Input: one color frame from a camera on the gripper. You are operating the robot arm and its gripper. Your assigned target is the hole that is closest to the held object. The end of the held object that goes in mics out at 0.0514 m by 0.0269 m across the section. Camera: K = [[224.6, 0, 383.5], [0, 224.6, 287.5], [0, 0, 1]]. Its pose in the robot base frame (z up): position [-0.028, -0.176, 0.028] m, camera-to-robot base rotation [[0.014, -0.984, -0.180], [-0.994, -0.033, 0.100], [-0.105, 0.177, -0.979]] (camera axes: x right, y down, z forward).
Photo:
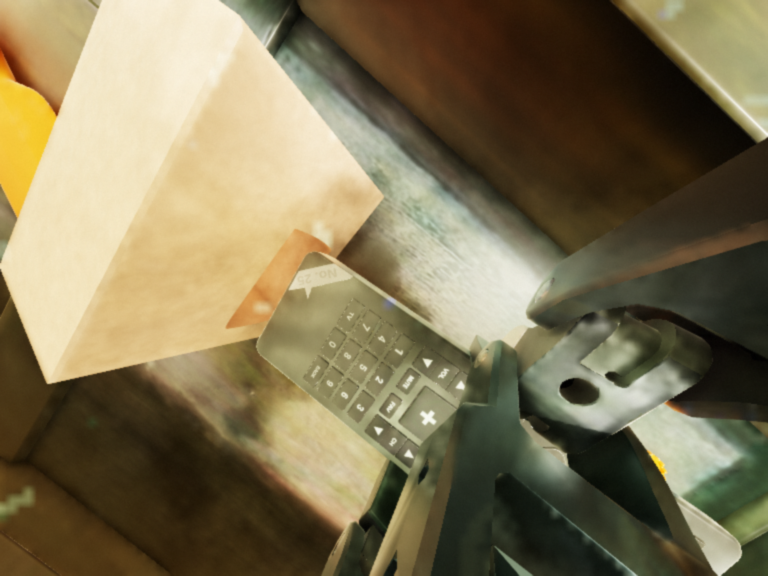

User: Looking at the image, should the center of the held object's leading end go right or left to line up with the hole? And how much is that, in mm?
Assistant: left, 0.7 mm

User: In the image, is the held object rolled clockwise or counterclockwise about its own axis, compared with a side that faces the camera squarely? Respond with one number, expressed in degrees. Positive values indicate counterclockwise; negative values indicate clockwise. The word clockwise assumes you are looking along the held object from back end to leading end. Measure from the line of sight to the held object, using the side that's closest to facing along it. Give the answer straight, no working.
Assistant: 23.7

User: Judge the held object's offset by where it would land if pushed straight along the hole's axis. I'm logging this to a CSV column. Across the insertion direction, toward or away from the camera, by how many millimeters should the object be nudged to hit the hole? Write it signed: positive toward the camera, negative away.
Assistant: 5.1

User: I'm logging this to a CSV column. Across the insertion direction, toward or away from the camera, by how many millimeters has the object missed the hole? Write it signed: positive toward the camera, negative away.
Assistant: -5.1

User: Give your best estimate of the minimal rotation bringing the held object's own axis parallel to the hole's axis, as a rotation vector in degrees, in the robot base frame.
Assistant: [-7, 2, -9]

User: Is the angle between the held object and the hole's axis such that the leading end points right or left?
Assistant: left

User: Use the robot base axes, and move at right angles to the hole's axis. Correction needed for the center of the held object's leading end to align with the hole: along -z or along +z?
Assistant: +z

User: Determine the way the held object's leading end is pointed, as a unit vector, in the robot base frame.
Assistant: [0.50, 0.85, -0.17]

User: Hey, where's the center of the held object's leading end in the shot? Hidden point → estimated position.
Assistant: [297, 297]

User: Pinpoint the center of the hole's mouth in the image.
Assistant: [283, 283]

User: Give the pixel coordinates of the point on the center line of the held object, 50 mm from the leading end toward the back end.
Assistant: [385, 362]

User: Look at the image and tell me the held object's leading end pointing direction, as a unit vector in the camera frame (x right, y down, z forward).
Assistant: [-0.82, -0.55, 0.16]

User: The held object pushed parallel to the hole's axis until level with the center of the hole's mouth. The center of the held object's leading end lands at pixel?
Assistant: [288, 287]

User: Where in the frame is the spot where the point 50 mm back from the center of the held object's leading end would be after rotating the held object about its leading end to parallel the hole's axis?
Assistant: [369, 381]

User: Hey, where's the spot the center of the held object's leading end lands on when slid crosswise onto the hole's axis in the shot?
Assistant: [292, 294]
